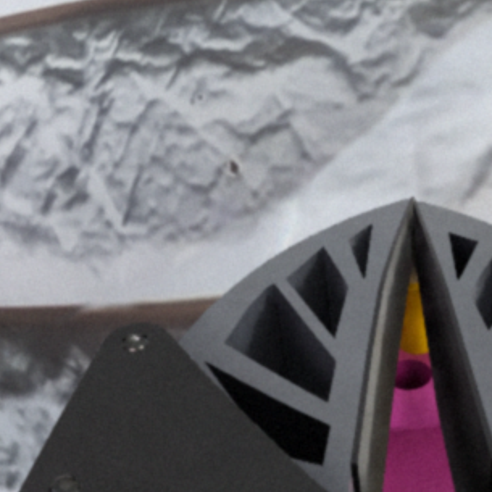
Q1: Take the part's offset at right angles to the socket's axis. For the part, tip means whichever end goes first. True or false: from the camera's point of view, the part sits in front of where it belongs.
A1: False
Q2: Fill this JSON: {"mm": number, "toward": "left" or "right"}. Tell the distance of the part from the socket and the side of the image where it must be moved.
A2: {"mm": 2.0, "toward": "left"}
